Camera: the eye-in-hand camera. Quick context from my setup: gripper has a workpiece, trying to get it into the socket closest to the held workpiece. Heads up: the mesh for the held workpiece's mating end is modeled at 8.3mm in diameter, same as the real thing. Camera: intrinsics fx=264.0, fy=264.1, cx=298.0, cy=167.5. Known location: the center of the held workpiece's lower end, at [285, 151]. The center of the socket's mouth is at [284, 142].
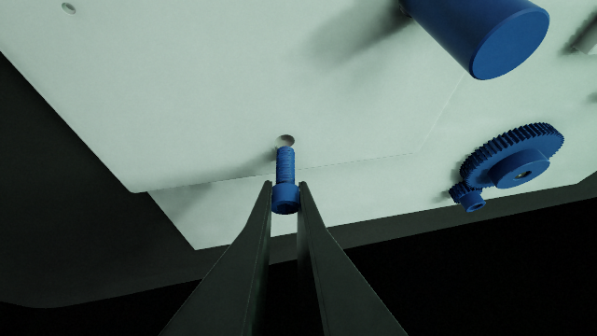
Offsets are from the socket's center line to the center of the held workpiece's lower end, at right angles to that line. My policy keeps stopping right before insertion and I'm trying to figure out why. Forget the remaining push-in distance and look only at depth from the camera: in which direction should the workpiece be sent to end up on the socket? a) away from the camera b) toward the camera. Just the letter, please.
b
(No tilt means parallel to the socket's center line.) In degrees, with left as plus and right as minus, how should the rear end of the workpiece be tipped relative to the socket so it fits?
-9°
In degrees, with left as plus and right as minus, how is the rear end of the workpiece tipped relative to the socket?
+9°
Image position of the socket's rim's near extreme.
[283, 135]
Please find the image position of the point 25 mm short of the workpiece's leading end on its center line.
[285, 200]
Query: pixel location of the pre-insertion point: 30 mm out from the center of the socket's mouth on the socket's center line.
[297, 199]
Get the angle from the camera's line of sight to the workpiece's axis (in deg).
52 degrees
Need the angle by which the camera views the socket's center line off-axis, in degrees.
48 degrees
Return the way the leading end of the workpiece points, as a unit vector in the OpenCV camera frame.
[-0.03, -0.82, 0.57]
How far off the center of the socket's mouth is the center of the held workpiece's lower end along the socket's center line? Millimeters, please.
2.7 mm
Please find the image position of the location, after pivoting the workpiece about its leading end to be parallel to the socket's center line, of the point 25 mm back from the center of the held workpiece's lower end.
[295, 198]
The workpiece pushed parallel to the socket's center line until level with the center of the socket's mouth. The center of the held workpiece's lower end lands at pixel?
[284, 147]
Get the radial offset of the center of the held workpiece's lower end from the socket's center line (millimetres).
3.5 mm
